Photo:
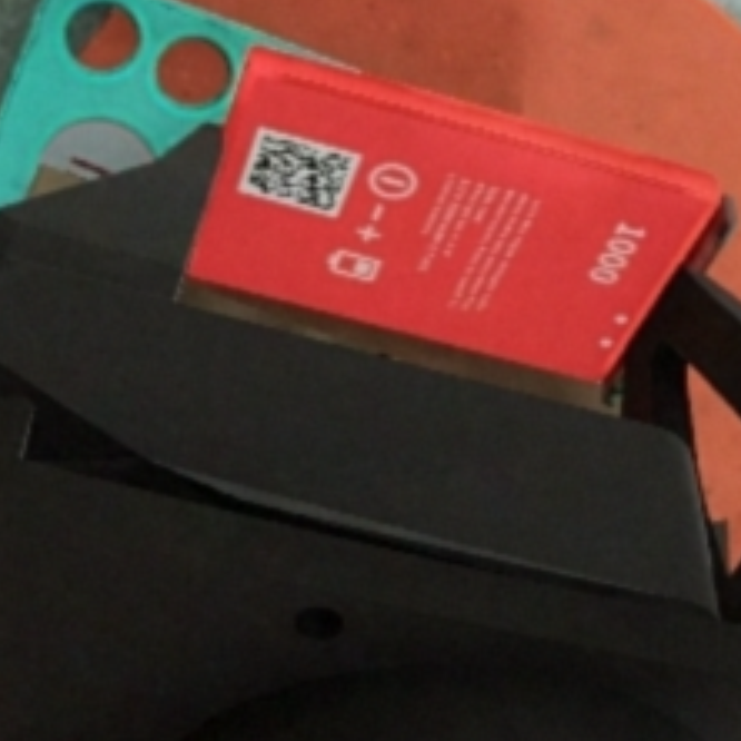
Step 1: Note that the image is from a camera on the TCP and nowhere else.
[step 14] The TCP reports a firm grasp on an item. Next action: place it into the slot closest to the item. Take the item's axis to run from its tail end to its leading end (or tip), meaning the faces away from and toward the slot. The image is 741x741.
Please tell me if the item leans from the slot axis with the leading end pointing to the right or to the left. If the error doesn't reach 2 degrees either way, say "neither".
Right

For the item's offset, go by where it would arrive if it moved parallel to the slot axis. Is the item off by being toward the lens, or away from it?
Away from the lens, 8.2 mm.

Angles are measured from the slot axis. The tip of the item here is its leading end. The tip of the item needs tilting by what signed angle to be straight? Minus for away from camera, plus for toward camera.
+9°

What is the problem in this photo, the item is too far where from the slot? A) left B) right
B

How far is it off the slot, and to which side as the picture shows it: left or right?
6.5 mm to the right
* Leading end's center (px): [403, 327]
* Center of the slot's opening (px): [336, 354]
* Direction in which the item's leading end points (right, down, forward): [-0.30, 0.65, 0.70]
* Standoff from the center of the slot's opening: 4.4 mm
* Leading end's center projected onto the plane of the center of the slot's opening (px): [391, 347]
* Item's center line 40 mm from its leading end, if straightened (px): [526, 125]
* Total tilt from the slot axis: 10 degrees
